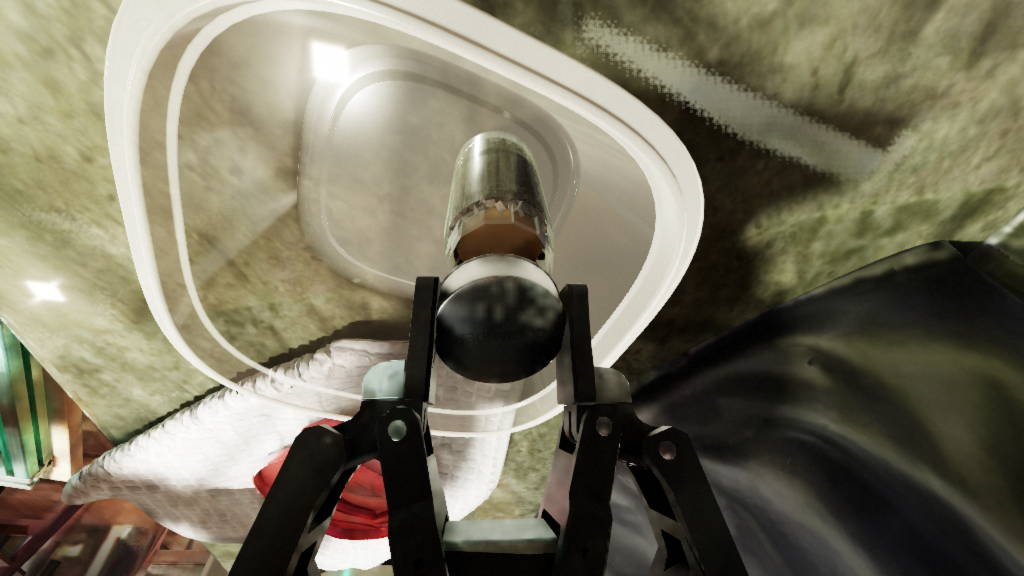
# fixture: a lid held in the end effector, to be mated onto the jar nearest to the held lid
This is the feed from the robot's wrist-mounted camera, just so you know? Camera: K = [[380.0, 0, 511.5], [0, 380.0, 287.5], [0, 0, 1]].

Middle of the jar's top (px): [500, 267]
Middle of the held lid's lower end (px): [497, 309]
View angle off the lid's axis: 34 deg
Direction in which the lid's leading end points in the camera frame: [-0.08, -0.51, 0.86]
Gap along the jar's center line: 0.008 m
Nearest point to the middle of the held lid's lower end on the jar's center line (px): [500, 281]
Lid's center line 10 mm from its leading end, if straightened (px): [498, 330]
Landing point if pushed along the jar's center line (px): [497, 295]
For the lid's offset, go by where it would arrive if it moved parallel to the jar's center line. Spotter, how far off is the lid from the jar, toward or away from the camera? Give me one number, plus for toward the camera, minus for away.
-13 mm
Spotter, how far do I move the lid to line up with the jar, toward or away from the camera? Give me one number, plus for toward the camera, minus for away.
+13 mm
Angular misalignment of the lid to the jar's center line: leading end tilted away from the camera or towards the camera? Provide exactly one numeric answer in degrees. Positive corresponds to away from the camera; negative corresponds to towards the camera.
9
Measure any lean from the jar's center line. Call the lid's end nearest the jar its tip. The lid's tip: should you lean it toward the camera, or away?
toward
